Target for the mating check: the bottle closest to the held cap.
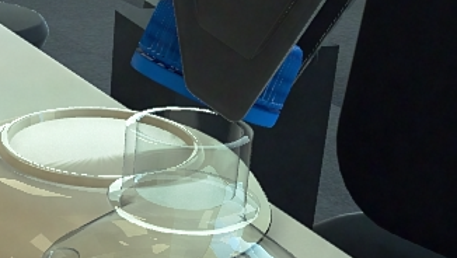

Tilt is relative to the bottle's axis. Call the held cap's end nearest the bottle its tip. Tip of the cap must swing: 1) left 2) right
2
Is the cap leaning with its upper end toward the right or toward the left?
Its upper end is leaning toward the right.
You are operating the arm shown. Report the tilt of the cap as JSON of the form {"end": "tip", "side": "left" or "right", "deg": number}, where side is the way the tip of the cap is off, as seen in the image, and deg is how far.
{"end": "tip", "side": "left", "deg": 19}
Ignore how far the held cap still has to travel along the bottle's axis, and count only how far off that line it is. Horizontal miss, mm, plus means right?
1.8 mm
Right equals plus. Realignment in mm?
-1.8 mm
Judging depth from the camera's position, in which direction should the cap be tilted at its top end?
Toward the camera's position
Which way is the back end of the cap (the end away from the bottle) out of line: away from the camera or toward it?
Away from the camera
